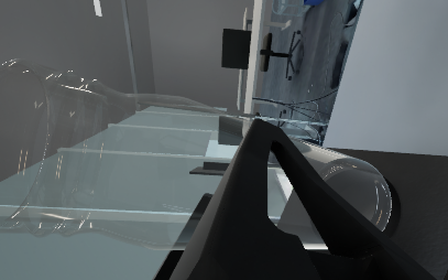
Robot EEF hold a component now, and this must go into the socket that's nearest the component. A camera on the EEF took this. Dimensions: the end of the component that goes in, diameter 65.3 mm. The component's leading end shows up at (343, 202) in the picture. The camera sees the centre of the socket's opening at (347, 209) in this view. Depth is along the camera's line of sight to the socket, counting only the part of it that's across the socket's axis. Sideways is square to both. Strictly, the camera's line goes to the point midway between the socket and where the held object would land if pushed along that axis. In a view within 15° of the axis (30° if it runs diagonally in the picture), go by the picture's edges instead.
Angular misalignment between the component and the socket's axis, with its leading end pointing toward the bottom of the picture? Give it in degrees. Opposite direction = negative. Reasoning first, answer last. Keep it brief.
Leading end at (343, 202)
50 mm back along its center line: (292, 193)
If it were straight, that would be at (299, 177)
The difference has a component of 17.4 px toward the bottom of the picture
At about 1.62 px/mm, that's 17.4 / 1.62 = 10.7 mm
Its rear end leans asin(10.7 / 50) = 12° that way, so its leading end points toward the top of the picture
Final answer: -12
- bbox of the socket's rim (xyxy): [310, 168, 400, 255]
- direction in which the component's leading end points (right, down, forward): [0.87, 0.17, 0.46]
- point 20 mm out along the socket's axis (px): (332, 201)
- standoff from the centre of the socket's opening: 8.6 mm
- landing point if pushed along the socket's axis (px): (349, 205)
